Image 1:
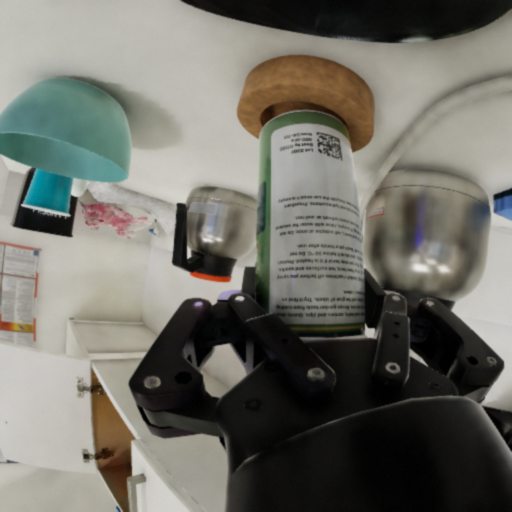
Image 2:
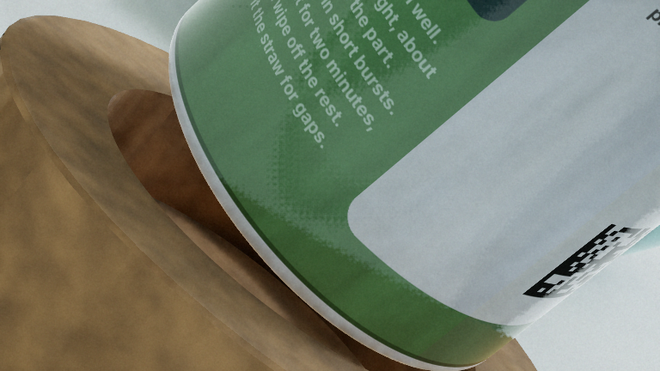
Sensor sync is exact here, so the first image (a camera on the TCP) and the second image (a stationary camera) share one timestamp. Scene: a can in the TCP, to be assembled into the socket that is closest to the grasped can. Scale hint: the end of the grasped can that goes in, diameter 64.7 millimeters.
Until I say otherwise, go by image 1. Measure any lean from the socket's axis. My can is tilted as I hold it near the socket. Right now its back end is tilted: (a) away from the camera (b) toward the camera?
b
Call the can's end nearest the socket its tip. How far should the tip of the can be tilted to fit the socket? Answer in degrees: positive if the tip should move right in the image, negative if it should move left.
+10°
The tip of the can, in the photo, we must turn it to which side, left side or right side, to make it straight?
right
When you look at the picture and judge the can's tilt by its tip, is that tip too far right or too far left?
The tip is too far left.
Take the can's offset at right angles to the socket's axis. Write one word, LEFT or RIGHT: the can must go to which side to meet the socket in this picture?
LEFT
